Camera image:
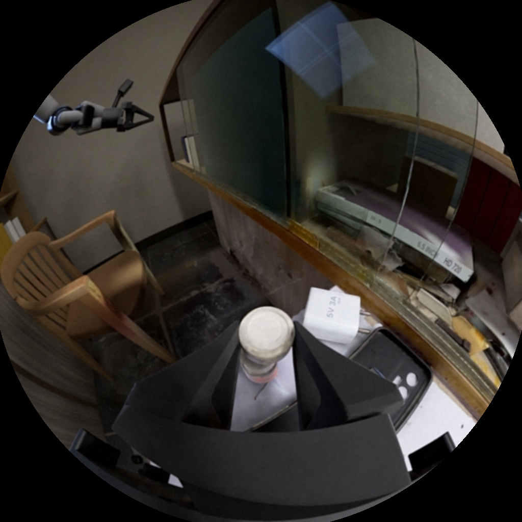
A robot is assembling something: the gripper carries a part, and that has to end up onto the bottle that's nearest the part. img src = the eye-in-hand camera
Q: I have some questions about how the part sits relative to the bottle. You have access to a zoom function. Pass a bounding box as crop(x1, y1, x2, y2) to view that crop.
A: crop(200, 270, 310, 380)
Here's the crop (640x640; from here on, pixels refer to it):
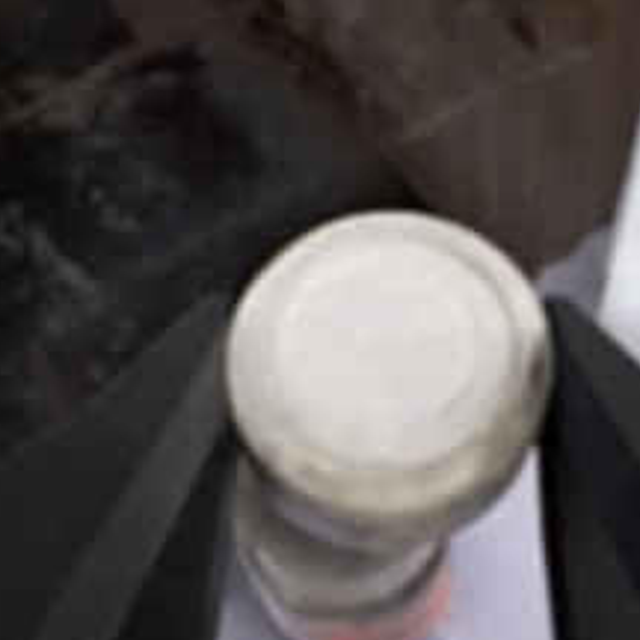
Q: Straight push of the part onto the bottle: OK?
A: Not yet. Swing the part's upper end 3° left, pivoting on its bottom. Move the part 7.0 mm left. Then slide it straight on.
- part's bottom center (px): [388, 404]
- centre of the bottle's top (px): [339, 481]
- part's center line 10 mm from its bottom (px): [388, 364]
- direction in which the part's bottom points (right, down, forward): [0.03, 0.73, 0.68]
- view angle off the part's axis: 23°
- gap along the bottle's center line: 16.5 mm
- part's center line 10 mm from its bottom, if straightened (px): [382, 363]
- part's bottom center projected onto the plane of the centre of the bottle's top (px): [396, 459]
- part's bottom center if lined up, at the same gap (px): [324, 428]
